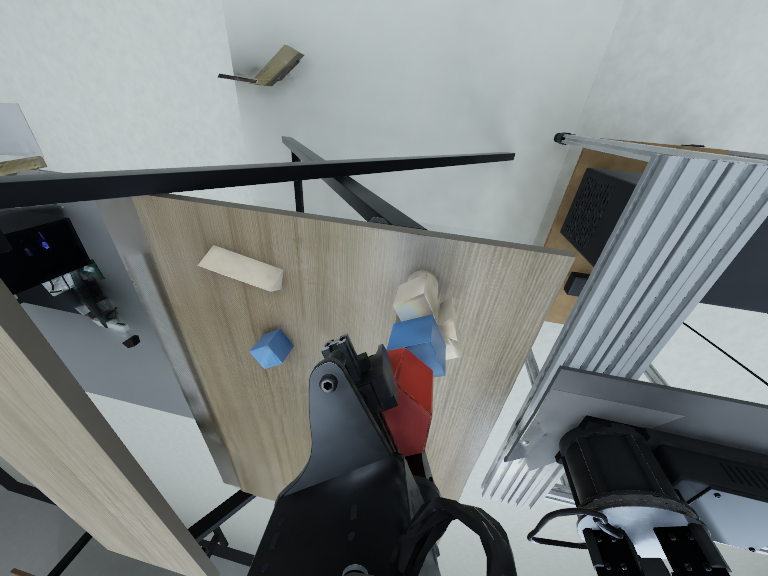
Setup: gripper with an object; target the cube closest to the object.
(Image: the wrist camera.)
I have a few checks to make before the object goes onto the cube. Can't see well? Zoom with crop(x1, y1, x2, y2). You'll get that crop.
crop(290, 290, 460, 460)
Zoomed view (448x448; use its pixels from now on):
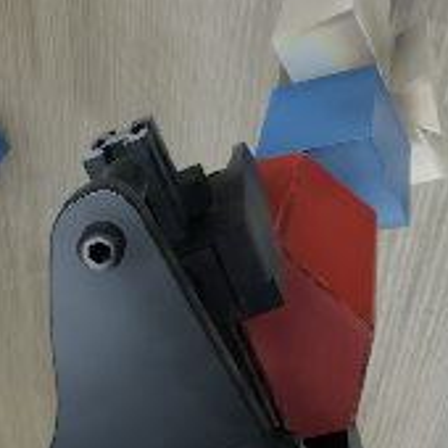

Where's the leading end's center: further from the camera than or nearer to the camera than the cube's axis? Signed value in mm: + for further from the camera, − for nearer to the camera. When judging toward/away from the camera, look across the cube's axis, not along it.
-0.4

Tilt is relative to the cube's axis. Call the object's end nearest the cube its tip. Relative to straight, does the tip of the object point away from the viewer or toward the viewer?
away

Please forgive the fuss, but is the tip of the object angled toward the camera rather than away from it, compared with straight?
No

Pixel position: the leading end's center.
(284, 237)

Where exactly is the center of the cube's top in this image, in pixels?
(331, 193)

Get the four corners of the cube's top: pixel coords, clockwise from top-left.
(250, 160), (370, 135), (411, 227), (297, 245)

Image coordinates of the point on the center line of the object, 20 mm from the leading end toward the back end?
(271, 288)

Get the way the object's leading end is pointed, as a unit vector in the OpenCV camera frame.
[0.18, -0.21, 0.96]

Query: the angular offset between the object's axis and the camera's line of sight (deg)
31

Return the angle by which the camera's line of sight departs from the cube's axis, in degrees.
45

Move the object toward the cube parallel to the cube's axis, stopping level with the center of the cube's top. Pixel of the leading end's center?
(295, 185)

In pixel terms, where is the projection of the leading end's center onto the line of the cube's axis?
(324, 246)
